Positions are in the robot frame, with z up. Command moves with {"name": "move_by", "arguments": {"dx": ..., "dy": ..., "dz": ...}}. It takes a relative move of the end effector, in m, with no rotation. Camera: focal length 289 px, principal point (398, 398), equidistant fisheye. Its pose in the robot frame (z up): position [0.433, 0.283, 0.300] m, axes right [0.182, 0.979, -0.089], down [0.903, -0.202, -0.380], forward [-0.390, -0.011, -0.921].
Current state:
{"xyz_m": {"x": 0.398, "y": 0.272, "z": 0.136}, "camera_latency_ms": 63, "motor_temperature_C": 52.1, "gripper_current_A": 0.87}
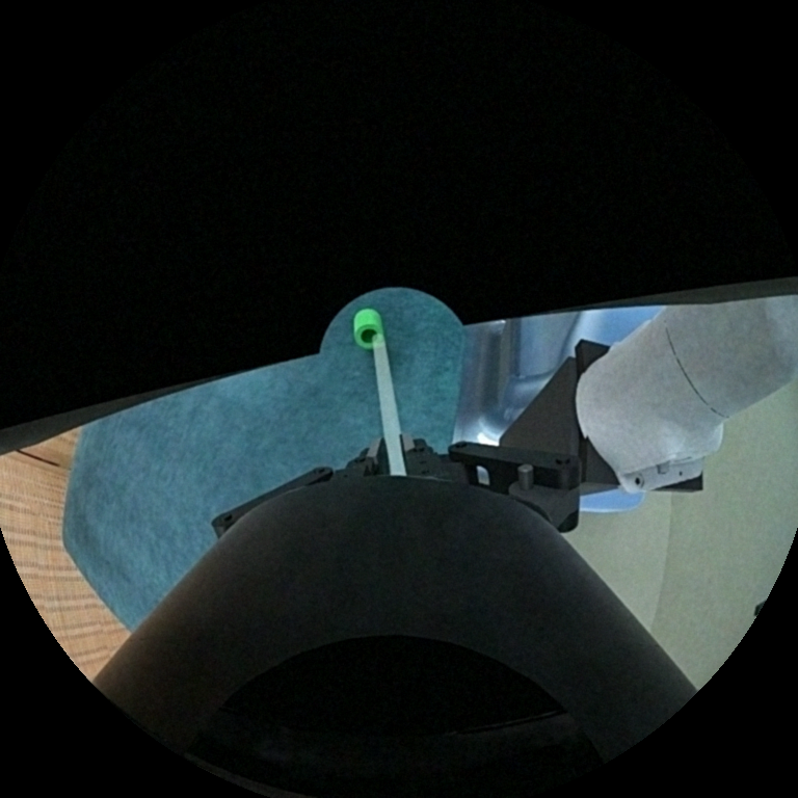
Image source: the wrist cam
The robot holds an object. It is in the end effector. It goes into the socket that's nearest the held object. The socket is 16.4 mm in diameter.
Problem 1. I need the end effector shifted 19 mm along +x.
{"name": "move_by", "arguments": {"dx": 0.019, "dy": 0.000, "dz": 0.000}}
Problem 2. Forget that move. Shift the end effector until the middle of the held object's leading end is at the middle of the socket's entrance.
{"name": "move_by", "arguments": {"dx": -0.010, "dy": -0.009, "dz": -0.007}}
